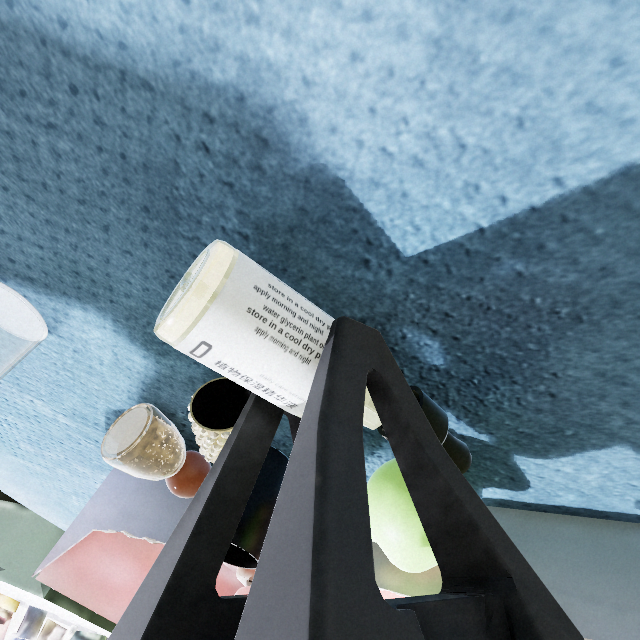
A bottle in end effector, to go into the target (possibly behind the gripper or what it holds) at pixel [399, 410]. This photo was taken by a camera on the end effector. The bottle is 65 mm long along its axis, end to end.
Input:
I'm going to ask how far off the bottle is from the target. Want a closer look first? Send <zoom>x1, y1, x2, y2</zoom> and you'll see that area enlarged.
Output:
<zoom>240, 310, 460, 530</zoom>
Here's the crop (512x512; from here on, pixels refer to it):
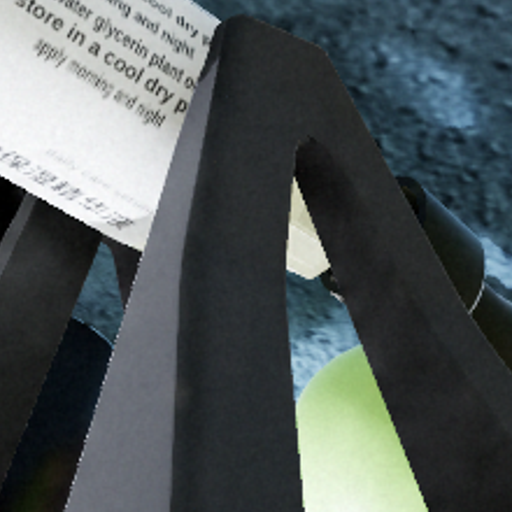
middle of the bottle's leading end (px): (321, 227)
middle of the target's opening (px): (370, 233)
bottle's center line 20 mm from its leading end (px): (203, 152)
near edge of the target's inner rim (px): (398, 256)
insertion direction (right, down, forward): [0.72, 0.63, 0.29]
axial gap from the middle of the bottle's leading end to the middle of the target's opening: 6 mm
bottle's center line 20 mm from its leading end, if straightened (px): (209, 132)
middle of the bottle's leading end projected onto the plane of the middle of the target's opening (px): (354, 255)

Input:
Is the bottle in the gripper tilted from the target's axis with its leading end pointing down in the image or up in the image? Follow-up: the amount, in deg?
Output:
6° up

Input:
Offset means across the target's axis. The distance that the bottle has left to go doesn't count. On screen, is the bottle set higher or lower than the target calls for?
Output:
lower

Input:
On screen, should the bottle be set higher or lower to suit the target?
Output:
higher

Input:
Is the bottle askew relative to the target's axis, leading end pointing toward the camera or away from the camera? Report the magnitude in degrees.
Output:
6° away

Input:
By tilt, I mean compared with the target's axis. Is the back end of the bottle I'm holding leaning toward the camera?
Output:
Yes.
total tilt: 9°
